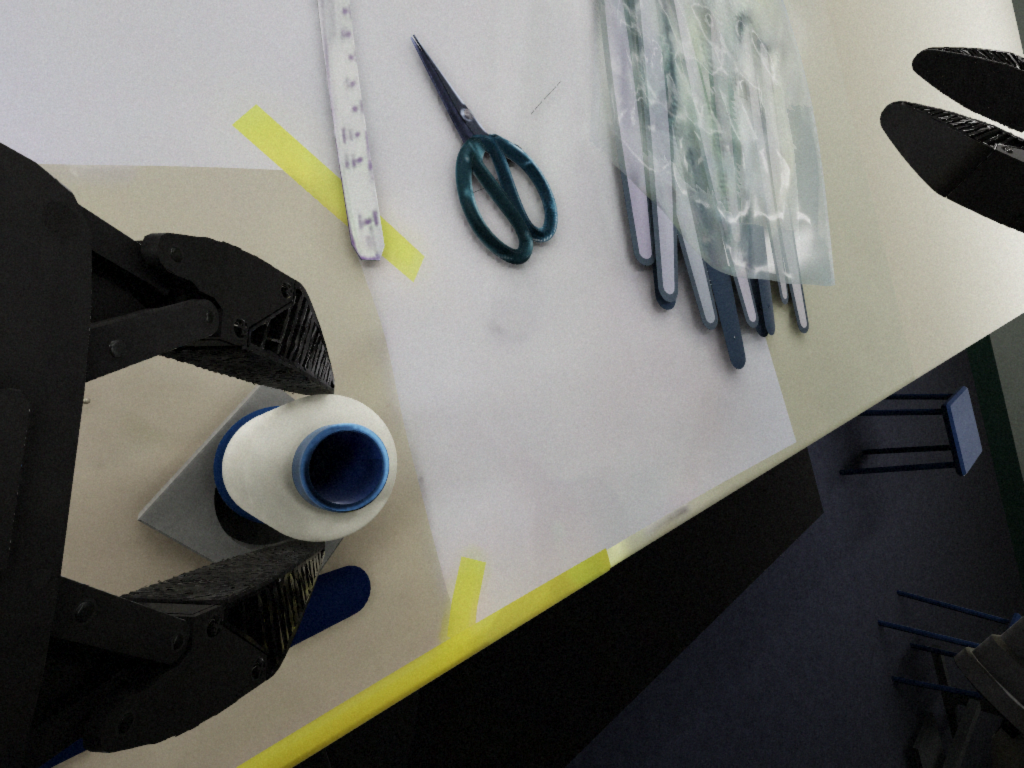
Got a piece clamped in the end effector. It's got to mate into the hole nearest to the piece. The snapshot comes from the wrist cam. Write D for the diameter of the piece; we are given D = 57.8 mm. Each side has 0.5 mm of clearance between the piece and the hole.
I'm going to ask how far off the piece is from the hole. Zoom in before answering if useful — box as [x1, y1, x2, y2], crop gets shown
[160, 340, 480, 660]
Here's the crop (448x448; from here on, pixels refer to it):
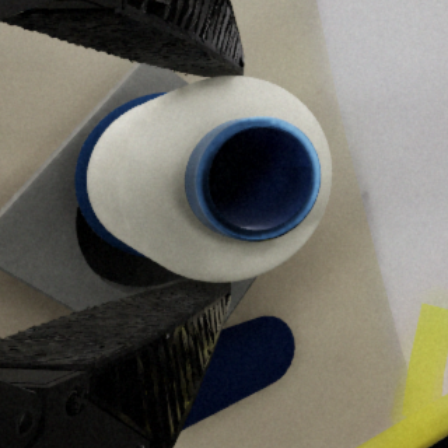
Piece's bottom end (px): [168, 173]
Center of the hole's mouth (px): [169, 213]
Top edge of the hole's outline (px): [174, 132]
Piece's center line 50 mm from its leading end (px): [199, 174]
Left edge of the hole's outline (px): [76, 217]
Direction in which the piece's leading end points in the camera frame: [-0.56, 0.12, 0.82]
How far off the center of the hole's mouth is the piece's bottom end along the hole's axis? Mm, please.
Can't tell exactly from nearly end-on: about 0 to 30 mm. A side view would help.
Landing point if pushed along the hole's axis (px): [164, 173]
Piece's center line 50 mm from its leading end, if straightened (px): [202, 175]
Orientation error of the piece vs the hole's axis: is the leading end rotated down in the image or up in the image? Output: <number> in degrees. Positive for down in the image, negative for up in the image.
0
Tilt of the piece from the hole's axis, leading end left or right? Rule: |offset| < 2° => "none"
none
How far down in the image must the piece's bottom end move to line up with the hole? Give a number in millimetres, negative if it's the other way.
+14.5
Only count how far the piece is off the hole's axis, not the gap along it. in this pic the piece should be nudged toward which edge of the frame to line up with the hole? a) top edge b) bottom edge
b
